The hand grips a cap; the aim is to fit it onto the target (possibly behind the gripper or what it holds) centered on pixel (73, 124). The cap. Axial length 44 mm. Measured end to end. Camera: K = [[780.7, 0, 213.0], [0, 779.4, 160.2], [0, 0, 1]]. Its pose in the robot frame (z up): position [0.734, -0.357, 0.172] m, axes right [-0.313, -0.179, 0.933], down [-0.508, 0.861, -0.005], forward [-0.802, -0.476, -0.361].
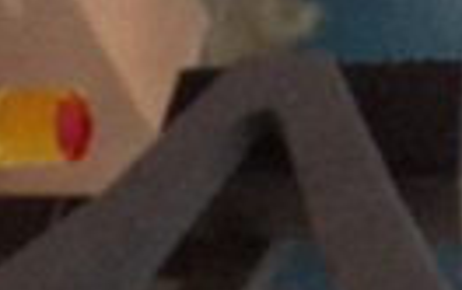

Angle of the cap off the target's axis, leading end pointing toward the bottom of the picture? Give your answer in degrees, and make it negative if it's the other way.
-1
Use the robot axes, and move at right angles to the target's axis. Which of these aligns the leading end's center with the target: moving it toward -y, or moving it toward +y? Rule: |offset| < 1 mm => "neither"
-y
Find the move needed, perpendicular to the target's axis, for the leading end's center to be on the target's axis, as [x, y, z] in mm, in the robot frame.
[2.4, -4.4, 0.0]
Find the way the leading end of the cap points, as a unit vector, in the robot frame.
[0.01, -0.01, -1.00]
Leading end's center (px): (187, 152)
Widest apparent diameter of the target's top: 77 px
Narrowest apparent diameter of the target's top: 40 px
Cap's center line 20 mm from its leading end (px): (308, 152)
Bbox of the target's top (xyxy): [52, 85, 92, 162]
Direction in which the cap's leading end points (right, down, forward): [-0.93, -0.01, 0.36]
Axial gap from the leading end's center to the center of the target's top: 21 mm
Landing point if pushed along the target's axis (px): (72, 153)
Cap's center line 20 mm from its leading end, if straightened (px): (308, 151)
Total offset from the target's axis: 5 mm
